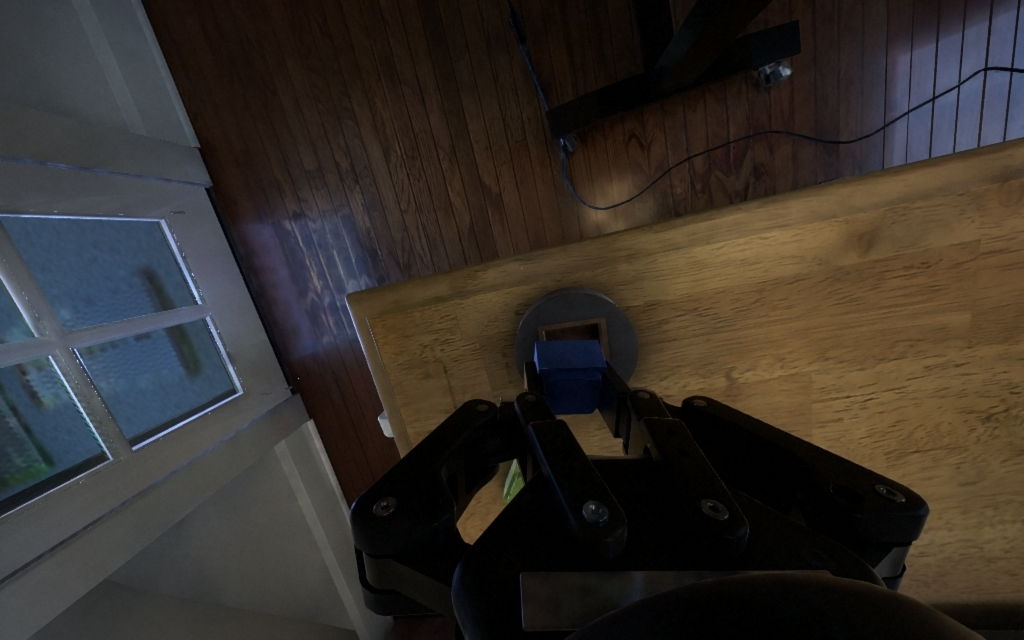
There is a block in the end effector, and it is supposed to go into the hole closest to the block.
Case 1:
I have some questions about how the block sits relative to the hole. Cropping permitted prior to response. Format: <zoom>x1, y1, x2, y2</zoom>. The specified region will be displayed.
<zoom>490, 290, 630, 430</zoom>
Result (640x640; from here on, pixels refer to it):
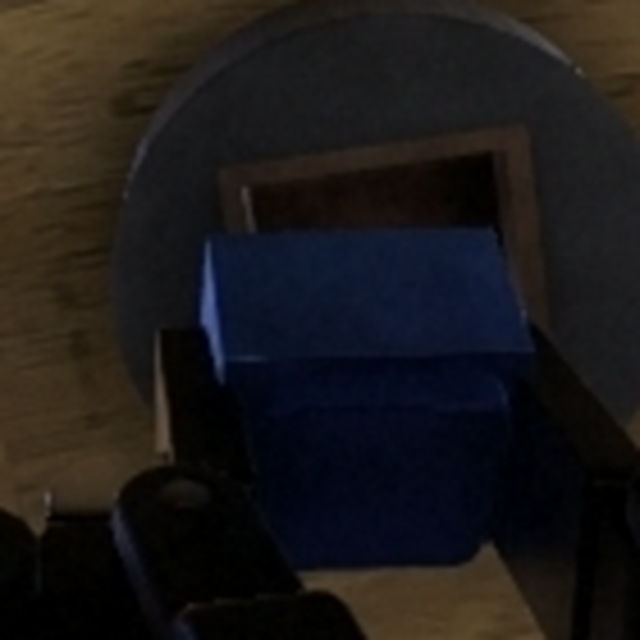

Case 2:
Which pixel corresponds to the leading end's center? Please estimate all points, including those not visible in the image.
(336, 330)

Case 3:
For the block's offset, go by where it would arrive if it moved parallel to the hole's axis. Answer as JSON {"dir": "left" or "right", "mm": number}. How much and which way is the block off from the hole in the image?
{"dir": "left", "mm": 7}

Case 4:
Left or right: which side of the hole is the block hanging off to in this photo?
left

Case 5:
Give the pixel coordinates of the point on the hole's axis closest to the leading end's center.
(404, 348)

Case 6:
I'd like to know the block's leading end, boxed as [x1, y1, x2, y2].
[196, 225, 493, 424]

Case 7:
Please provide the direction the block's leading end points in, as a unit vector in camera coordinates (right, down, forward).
[-0.03, -0.62, 0.79]

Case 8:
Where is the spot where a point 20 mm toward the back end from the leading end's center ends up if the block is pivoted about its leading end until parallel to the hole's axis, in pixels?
(347, 403)

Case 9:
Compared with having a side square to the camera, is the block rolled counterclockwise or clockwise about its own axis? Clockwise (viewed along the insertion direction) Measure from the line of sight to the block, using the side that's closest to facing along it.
Clockwise

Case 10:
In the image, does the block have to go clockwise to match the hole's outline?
No.

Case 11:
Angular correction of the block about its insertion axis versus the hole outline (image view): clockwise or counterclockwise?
counterclockwise

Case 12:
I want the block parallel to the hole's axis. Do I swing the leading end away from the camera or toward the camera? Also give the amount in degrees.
Away, 24.2°

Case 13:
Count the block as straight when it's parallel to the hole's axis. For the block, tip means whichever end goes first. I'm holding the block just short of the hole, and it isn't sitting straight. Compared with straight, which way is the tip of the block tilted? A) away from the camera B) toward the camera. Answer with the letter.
B

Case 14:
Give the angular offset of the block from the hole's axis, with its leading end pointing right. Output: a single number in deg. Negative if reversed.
-1.5

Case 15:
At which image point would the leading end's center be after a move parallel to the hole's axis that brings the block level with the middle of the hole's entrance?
(328, 274)

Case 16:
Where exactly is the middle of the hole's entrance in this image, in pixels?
(389, 290)

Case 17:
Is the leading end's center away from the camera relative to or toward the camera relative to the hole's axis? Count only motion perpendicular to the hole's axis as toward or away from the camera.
Toward
